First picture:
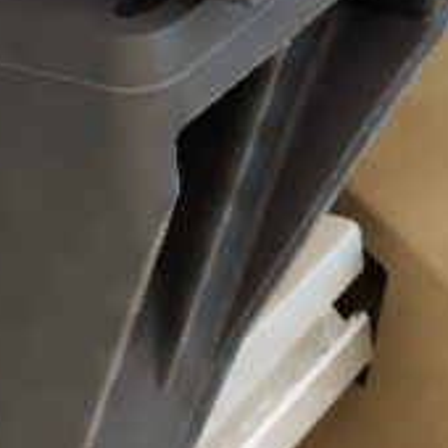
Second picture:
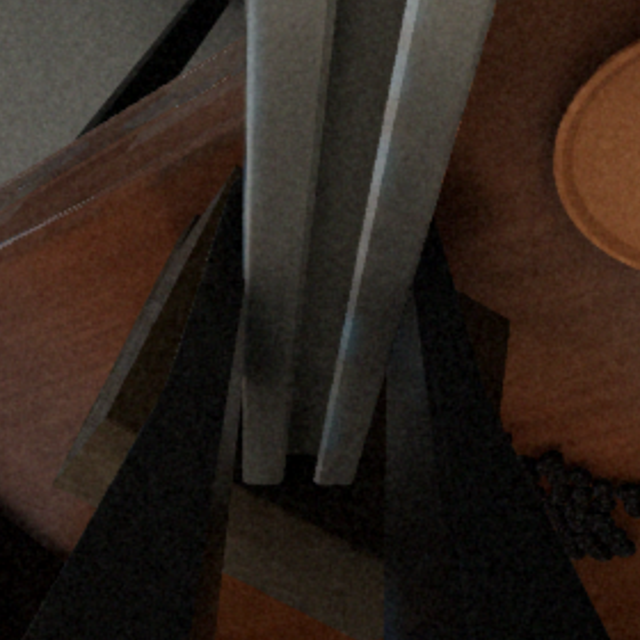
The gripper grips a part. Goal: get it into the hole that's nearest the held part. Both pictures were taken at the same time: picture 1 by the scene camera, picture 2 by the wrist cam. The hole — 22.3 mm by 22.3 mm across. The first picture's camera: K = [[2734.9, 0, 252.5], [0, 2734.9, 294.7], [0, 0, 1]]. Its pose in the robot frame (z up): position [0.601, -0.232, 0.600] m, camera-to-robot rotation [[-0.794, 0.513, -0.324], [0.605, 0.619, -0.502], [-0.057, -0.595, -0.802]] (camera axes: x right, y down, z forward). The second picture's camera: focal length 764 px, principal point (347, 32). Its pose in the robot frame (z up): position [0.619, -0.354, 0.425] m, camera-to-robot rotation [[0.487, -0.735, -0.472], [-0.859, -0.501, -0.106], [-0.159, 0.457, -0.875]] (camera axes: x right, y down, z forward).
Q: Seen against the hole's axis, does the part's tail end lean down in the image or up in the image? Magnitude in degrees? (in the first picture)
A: 15° down
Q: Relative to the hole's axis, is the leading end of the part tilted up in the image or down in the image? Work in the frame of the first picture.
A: up
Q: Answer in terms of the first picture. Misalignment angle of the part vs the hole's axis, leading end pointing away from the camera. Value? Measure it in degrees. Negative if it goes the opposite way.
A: +15
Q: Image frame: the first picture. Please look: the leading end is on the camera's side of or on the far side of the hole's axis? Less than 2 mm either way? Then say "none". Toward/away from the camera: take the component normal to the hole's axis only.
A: camera's side
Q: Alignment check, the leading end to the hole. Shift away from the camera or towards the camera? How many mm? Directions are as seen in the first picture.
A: 4.2 mm away
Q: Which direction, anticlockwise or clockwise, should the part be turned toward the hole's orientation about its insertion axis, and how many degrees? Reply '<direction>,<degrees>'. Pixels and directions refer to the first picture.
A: clockwise,17
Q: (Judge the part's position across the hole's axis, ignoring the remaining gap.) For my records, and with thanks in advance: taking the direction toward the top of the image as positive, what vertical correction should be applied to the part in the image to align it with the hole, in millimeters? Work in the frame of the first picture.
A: -1.9 mm
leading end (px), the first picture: (292, 274)
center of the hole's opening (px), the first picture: (321, 277)
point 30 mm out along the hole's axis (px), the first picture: (128, 372)
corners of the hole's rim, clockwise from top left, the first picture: (277, 161), (389, 272), (364, 391), (258, 282)
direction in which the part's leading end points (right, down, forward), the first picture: [0.52, -0.54, 0.67]
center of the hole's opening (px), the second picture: (298, 413)
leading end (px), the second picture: (299, 425)
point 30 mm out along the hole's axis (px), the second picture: (364, 362)
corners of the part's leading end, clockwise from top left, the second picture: (250, 370), (351, 372), (354, 485), (241, 484)
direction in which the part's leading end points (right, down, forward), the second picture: [-0.09, 0.73, 0.68]
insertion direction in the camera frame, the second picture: [-0.45, 0.63, 0.64]
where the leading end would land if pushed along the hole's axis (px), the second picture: (288, 434)
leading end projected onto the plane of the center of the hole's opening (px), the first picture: (329, 256)
